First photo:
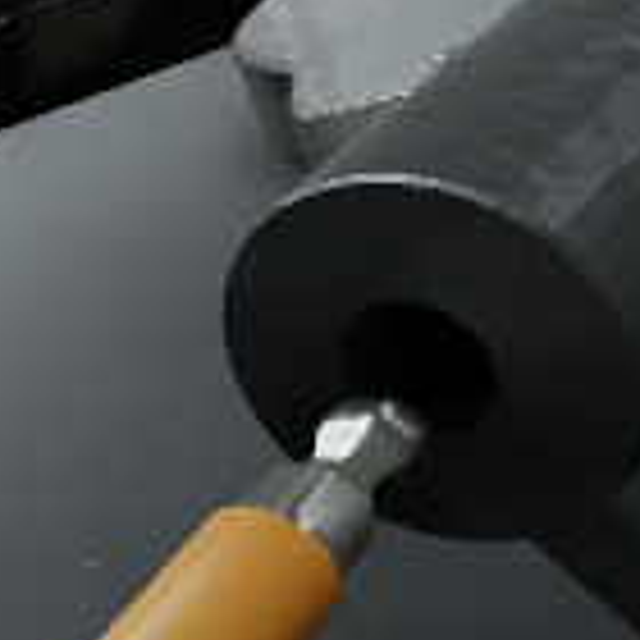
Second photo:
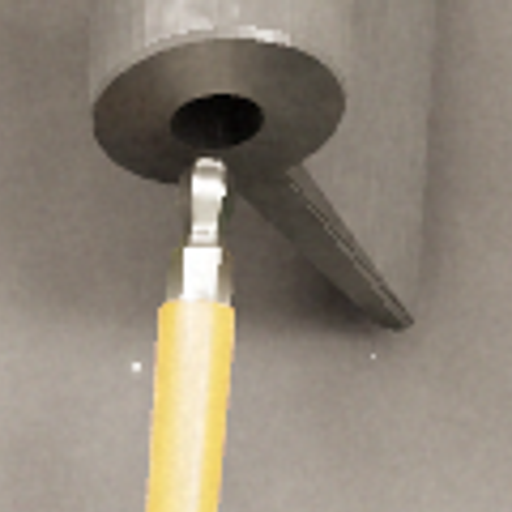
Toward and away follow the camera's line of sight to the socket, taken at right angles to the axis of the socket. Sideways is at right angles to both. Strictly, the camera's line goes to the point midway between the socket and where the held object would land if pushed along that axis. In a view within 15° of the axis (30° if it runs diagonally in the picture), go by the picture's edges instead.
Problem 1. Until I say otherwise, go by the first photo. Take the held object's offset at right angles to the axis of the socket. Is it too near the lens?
No
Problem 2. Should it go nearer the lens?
Yes
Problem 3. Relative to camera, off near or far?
Far
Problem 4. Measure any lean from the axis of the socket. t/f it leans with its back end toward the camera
false
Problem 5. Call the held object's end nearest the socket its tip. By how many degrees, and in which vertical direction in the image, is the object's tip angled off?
3.3° up
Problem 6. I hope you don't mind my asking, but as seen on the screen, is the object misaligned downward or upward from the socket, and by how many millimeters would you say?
Downward, 1 mm
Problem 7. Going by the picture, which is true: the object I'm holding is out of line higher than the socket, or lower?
lower
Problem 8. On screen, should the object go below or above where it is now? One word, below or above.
above
